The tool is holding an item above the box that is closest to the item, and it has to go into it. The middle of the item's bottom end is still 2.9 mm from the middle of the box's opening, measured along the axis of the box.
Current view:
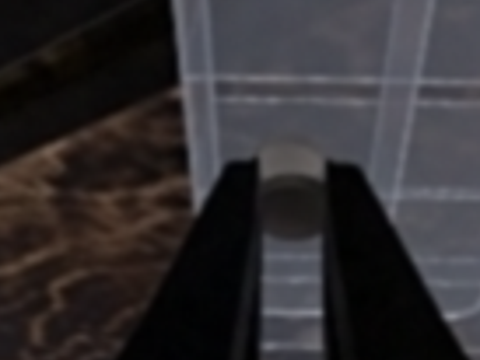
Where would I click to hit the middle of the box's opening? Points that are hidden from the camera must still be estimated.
(297, 141)
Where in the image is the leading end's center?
(292, 194)
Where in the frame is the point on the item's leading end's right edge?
(333, 194)
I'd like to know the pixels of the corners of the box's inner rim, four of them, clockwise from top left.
(186, 78), (412, 83), (393, 194), (198, 190)
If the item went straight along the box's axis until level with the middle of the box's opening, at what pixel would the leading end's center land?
(292, 177)
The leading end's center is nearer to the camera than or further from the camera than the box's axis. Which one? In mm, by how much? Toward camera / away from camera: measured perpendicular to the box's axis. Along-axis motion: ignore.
8 mm further
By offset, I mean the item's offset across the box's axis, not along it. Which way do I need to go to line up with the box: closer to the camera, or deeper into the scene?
Closer to the camera.
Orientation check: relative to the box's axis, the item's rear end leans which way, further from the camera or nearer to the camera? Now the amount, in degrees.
4° nearer
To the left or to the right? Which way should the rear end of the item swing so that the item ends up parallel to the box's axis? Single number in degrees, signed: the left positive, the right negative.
-1
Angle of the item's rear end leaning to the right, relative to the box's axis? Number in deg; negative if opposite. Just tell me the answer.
-1
